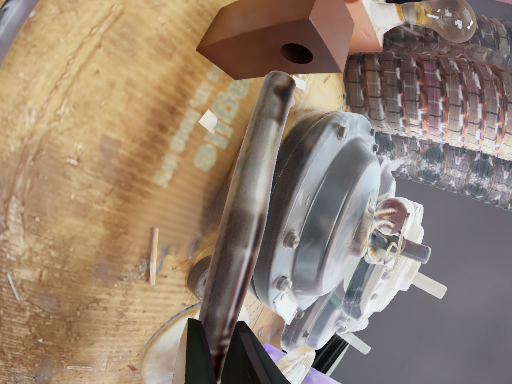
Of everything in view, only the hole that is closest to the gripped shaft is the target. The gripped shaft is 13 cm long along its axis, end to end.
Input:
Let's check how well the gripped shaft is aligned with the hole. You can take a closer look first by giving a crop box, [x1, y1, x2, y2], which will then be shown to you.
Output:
[200, 0, 410, 210]
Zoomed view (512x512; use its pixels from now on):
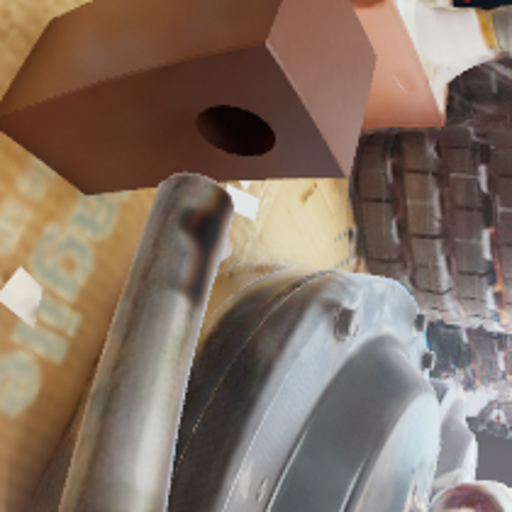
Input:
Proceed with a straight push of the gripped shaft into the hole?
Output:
Not yet. Swing the gripped shaft's back end 5.0 degrees left and 9.7 degrees away from the camera, pivoting on its leading end. Move the gripped shaft 3 mm right and 1 mm away from the camera. Then guide it straight in.
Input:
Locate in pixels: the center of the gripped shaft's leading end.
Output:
(197, 191)
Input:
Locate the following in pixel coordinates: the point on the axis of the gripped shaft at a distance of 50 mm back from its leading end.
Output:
(127, 465)
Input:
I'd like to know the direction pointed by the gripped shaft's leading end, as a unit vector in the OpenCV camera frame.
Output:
[0.24, -0.96, 0.18]
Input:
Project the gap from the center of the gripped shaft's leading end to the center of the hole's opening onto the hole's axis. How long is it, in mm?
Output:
16 mm
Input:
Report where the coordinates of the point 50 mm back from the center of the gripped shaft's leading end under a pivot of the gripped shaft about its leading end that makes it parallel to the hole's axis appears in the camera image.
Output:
(97, 461)
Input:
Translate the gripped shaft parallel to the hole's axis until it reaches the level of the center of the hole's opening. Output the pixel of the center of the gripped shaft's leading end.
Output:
(222, 125)
